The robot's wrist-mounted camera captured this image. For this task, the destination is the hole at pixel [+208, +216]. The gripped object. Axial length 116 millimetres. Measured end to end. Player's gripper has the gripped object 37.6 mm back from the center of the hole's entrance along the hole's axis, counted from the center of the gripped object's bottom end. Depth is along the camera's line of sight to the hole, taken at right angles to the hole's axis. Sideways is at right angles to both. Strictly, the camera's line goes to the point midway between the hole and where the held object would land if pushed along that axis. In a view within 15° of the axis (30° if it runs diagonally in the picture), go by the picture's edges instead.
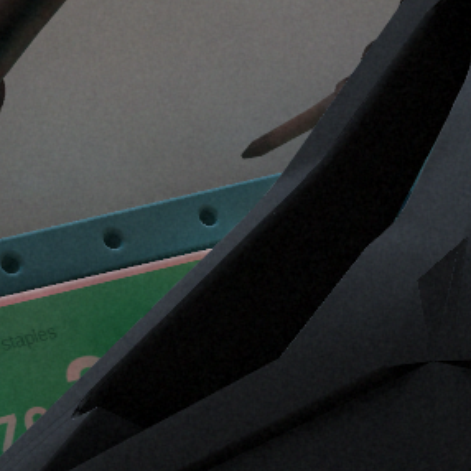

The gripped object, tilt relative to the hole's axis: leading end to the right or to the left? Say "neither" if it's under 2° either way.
Left
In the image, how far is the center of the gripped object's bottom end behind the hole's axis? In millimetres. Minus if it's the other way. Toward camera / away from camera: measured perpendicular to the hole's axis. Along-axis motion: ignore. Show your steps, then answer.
Leading end at [243, 156], hole at [208, 216]
Gap along the axis ≈ 37.6 mm
Pushed straight in, it lands at [124, 298]
Its miss has a component of 116.0 px toward the viewer
Scale that way ≈ 6.2 px/mm
Offset = 116.0 / 6.2 = 18.7 mm
Answer: -18.7
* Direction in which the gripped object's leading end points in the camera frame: [-0.56, 0.32, 0.76]
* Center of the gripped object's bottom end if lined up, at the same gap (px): [330, 72]
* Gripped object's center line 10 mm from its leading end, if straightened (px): [280, 112]
